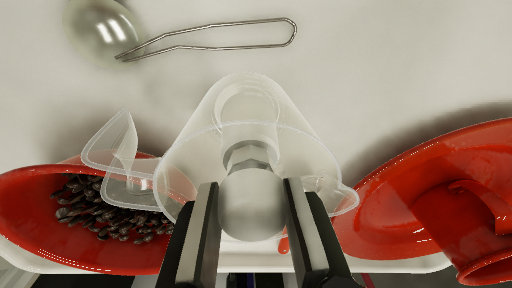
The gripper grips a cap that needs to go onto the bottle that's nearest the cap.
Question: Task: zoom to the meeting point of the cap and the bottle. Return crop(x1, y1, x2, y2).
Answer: crop(180, 130, 300, 250)
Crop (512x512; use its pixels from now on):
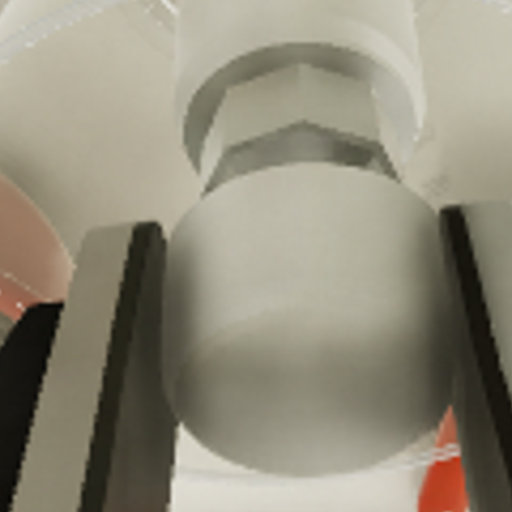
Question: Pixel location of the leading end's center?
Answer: (309, 276)
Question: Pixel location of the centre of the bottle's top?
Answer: (304, 200)
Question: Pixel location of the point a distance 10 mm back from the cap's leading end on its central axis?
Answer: (312, 353)
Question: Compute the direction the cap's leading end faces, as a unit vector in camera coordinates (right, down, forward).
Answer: [-0.04, -0.54, 0.84]
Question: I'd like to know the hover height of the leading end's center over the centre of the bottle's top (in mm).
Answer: 14.2
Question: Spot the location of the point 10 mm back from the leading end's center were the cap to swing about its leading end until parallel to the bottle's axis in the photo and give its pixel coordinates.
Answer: (313, 357)
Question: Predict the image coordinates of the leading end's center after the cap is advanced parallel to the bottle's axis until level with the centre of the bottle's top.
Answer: (304, 183)
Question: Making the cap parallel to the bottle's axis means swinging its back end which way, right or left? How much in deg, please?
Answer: 1° right
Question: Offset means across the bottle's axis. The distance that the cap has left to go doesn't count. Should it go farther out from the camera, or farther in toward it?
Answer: Farther out from the camera, 3.0 mm.
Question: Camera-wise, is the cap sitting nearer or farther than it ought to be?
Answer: nearer
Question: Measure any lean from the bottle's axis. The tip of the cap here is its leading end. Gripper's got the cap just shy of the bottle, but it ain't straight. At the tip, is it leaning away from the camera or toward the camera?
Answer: Away
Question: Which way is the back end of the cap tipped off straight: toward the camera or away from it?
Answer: The back end is tipped toward the camera.
